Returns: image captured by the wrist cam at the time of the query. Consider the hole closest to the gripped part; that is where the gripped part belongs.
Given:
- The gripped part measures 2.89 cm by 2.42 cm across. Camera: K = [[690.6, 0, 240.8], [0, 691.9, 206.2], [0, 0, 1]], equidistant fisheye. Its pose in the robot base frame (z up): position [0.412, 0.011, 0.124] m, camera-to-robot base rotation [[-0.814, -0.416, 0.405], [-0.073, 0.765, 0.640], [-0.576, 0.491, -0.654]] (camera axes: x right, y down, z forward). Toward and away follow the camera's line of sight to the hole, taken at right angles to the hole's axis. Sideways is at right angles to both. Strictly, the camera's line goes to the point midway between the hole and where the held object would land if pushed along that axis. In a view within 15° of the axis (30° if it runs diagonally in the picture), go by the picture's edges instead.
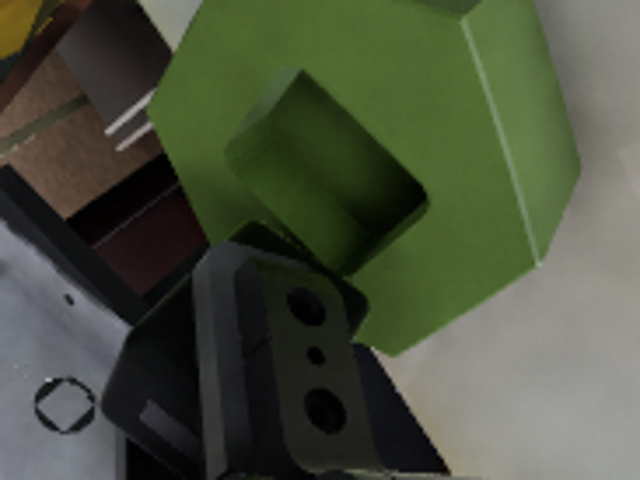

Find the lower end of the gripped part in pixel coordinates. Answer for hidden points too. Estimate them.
[290, 292]
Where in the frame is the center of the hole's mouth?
[318, 177]
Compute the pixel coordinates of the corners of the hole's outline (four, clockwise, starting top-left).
[288, 55], [439, 202], [343, 283], [217, 157]
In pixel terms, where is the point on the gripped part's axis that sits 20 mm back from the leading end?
[242, 352]
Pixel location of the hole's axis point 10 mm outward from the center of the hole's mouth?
[288, 205]
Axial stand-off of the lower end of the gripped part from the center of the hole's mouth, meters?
0.0057 m
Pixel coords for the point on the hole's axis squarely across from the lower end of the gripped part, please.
[302, 193]
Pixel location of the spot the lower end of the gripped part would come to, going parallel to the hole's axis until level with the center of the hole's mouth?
[305, 276]
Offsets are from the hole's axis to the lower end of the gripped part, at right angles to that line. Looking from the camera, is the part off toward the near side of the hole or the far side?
Far side
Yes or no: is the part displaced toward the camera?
No
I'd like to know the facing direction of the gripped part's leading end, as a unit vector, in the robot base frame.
[0.12, 0.14, -0.98]
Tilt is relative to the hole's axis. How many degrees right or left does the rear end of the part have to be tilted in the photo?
3° left.
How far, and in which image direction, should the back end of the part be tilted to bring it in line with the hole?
3° to the left
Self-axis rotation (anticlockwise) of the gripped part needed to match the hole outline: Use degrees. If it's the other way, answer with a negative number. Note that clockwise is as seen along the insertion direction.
-10
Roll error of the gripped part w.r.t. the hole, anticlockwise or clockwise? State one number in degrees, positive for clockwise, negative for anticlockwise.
-10
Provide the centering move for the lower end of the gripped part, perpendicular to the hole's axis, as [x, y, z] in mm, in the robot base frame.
[1.0, -24.1, 0.0]
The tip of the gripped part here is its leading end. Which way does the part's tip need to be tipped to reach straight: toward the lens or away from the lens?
Toward the lens, by 10°.
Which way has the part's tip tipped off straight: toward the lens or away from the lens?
Away from the lens, by 10°.
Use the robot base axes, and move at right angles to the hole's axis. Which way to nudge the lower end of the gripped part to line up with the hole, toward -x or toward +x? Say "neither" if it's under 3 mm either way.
neither
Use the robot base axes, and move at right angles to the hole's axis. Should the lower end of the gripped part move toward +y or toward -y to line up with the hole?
-y
